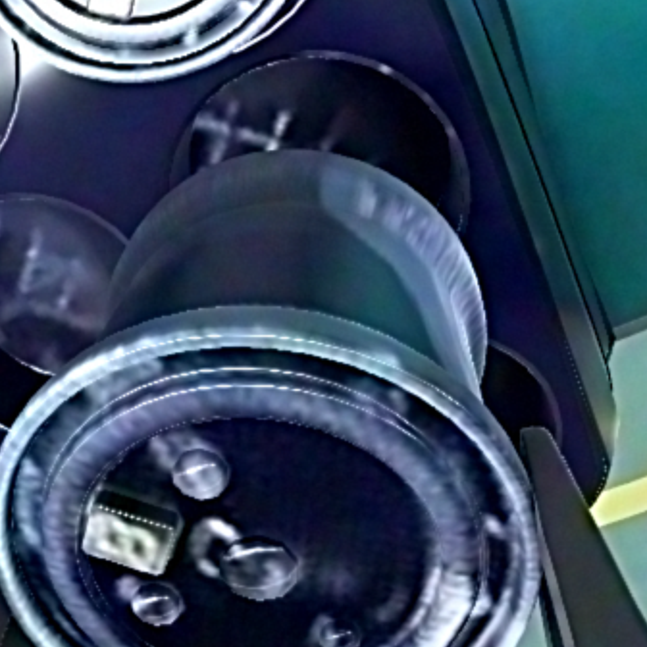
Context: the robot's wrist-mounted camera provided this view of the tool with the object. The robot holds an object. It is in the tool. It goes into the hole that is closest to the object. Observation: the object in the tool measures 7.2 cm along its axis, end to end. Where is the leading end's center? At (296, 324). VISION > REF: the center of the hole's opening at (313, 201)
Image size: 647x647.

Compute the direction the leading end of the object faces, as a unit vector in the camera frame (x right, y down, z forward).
[0.08, -0.50, 0.86]
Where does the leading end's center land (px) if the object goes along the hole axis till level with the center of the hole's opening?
(308, 222)
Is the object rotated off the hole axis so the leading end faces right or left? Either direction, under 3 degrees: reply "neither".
neither
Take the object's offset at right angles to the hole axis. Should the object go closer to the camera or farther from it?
Closer
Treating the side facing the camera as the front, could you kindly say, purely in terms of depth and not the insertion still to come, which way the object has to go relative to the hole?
Toward the front
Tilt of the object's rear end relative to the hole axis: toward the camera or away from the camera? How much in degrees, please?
0 degrees
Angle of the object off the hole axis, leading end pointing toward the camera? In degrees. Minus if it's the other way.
0
